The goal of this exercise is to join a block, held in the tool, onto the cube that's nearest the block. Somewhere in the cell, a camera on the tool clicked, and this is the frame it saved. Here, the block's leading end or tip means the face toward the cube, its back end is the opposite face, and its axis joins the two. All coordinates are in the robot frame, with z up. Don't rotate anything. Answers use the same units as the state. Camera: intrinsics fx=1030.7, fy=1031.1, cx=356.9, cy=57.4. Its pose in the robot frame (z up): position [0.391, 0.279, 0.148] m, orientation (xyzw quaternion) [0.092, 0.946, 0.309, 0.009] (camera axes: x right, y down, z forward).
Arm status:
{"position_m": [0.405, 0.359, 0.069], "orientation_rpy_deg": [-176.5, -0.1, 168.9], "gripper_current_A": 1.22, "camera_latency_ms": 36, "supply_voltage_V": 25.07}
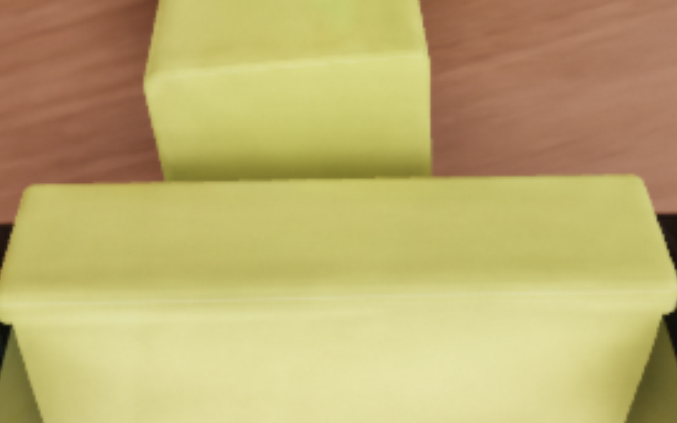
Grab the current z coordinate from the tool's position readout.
0.069
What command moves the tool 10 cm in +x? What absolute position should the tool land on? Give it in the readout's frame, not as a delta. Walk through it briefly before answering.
Now at [0.405, 0.359, 0.069]
Move by [0.100, 0.000, 0.000]
x: 0.405 + 0.100 = 0.505
y: 0.359 + 0.000 = 0.359
z: 0.069 + 0.000 = 0.069
Answer: [0.505, 0.359, 0.069]
